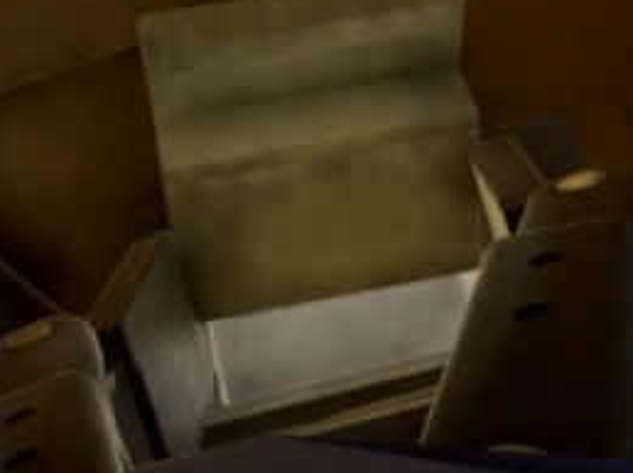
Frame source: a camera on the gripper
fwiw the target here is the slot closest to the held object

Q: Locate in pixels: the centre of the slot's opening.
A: (351, 304)
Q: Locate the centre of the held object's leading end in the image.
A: (323, 246)
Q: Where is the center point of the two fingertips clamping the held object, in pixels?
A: (338, 248)
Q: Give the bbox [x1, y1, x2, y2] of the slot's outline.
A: [197, 210, 512, 407]
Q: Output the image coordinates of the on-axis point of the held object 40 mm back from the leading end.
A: (316, 50)
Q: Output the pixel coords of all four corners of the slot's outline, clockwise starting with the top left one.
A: (197, 275), (466, 210), (512, 334), (224, 407)
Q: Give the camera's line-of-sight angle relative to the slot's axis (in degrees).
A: 20.7 degrees
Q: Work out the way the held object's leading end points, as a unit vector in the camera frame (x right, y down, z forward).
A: [0.05, 0.75, 0.66]
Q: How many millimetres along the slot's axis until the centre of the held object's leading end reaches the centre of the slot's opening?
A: 9.3 mm
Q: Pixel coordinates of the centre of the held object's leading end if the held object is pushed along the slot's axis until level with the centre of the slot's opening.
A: (323, 270)
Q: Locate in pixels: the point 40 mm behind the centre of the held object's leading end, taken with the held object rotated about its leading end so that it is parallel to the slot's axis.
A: (317, 108)
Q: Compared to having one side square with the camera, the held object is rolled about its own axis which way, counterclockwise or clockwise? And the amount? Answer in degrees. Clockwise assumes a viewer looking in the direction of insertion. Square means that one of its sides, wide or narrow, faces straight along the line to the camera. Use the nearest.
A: counterclockwise, 11.1 degrees
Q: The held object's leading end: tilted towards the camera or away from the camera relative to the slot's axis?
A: towards
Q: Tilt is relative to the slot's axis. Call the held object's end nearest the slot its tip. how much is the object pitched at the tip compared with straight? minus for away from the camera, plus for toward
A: +13.1°
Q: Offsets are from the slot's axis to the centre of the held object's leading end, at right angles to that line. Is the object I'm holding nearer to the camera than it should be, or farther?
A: It's farther than it should be.
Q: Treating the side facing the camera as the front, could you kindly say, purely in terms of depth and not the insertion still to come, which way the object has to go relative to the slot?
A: Toward the front
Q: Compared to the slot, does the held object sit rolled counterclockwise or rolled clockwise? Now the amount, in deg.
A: clockwise, 1.8 degrees
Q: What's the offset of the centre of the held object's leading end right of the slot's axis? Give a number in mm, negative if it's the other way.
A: -4.2
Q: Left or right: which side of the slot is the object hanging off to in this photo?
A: left
